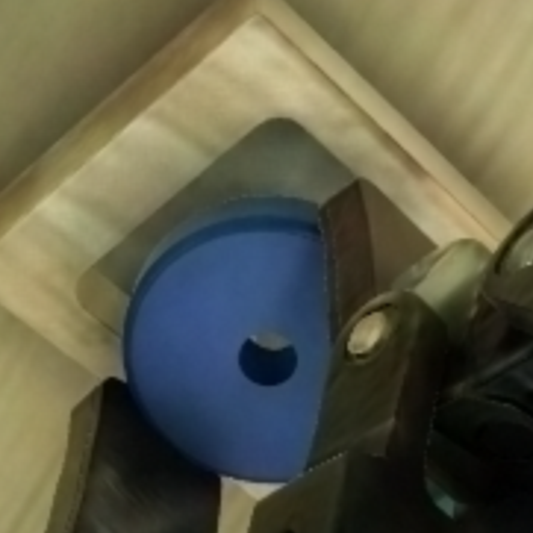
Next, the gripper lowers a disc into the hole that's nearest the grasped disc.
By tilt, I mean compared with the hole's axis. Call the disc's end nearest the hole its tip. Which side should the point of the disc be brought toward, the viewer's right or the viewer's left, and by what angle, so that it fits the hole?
The viewer's left, 7°
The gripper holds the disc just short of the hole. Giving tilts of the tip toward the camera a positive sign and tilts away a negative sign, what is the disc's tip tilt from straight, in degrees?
-10°
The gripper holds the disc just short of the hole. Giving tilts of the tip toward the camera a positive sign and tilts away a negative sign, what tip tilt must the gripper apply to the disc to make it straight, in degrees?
+10°
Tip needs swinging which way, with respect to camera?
Toward the camera.
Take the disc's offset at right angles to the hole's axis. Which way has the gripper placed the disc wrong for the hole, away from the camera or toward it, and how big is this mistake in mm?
Away from the camera, 2 mm.
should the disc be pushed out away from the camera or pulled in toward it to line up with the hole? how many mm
pulled in toward the camera, 2 mm
